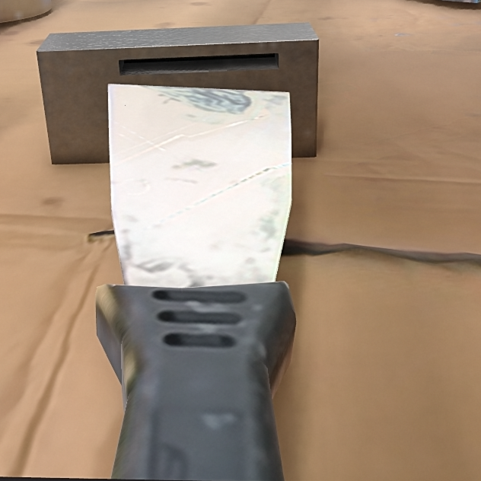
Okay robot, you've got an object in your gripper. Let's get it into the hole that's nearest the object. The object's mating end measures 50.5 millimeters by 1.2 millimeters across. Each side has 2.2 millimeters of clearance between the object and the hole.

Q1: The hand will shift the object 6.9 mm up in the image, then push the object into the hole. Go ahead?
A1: No. That move goes the wrong way. Swing the object's tail end 6° up in the image, pivoting on its leading end. Twist it 5° counterclockwise, as seen from its tail end. Move the object 6.9 mm down in the image. Then slide it straight in.
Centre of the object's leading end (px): (198, 89)
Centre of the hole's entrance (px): (198, 64)
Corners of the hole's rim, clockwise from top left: (118, 59), (278, 53), (278, 69), (119, 75)
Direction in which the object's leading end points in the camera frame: [0.00, -0.54, 0.84]
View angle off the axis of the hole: 15°
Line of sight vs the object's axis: 23°

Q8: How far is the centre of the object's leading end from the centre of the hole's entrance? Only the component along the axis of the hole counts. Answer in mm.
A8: Hard to tell from nearly end-on: probably 33 to 61 mm. A side view would help.
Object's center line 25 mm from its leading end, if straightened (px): (198, 118)
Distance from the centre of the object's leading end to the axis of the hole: 6.9 mm
